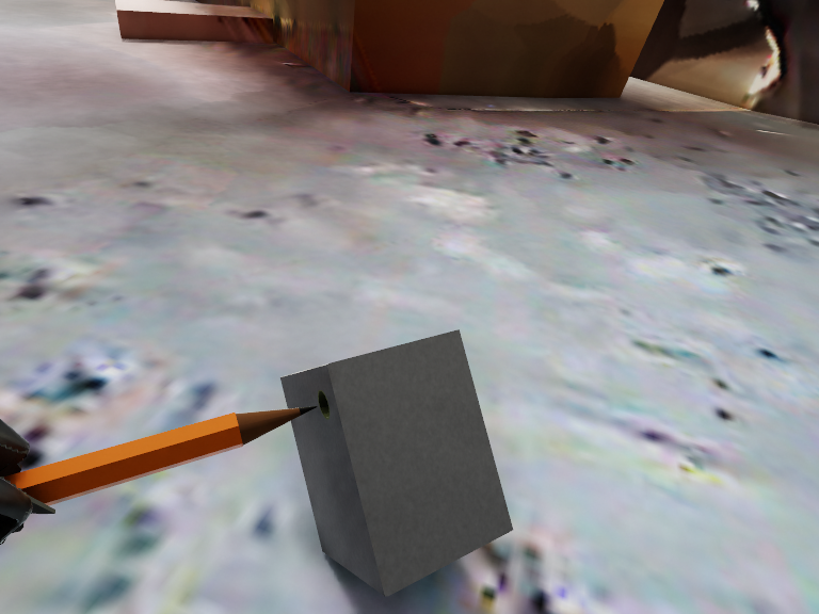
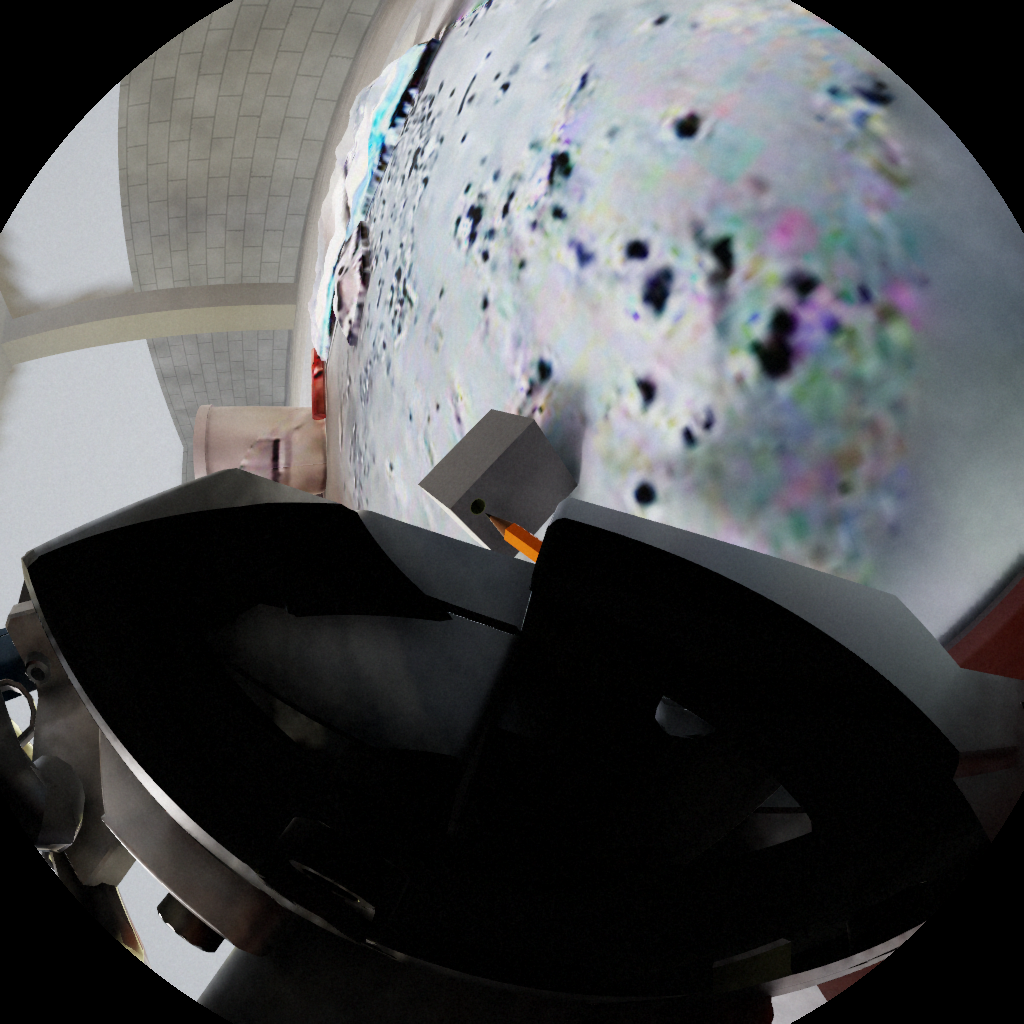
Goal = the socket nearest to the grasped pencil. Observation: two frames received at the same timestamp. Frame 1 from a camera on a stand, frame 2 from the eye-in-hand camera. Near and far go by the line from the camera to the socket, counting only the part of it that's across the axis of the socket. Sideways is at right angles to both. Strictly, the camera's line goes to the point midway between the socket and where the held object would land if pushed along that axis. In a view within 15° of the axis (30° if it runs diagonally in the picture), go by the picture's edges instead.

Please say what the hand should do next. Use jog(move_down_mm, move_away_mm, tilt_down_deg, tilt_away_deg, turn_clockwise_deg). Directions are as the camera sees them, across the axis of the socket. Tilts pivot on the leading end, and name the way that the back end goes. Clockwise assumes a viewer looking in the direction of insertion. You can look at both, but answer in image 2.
jog(-0.5, -4.6, -1, -7, 0)
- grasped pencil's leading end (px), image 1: [316, 406]
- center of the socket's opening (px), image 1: [323, 404]
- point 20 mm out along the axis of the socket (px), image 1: [229, 433]
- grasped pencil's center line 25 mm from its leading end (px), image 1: [198, 441]
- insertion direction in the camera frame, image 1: [0.85, -0.19, 0.49]
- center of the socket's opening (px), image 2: [477, 506]
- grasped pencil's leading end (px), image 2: [485, 513]
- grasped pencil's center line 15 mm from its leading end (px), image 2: [508, 530]
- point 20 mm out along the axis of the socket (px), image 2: [506, 525]
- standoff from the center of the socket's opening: 0.000 m
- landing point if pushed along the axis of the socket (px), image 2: [485, 513]
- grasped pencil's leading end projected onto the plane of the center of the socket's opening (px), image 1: [317, 406]
